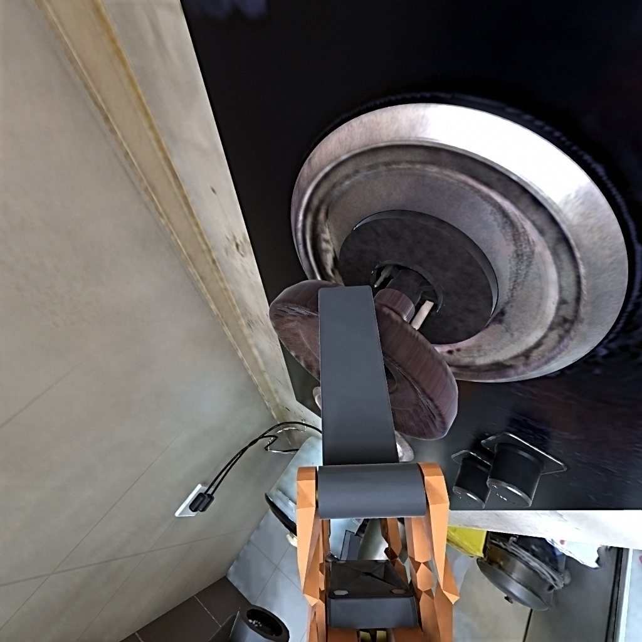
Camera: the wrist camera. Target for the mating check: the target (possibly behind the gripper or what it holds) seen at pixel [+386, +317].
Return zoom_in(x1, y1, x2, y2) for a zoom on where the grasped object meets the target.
zoom_in(250, 190, 510, 450)
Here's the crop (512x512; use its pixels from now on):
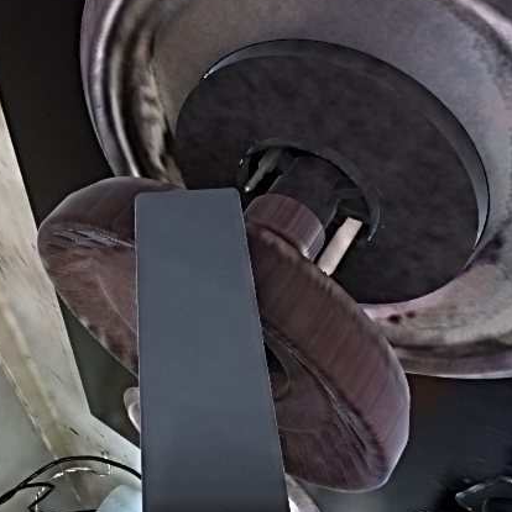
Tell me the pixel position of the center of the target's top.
(268, 251)
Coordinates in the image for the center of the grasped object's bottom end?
(222, 316)
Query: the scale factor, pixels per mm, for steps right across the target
3.0
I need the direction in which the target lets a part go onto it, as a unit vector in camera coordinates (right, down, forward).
[0.57, -0.69, 0.44]
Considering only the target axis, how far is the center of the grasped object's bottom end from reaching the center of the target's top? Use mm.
30.1 mm
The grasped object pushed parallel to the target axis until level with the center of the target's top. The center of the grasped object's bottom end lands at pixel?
(268, 251)
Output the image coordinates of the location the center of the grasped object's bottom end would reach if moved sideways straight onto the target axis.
(222, 316)
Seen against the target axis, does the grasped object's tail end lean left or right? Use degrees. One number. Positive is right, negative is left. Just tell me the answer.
-1
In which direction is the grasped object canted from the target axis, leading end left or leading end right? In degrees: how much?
Right, 1°
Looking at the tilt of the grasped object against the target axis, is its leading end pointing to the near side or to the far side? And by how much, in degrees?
Near side, 4°
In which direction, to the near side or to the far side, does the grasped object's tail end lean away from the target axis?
Far side
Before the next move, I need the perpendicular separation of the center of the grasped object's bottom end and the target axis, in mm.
0.2 mm
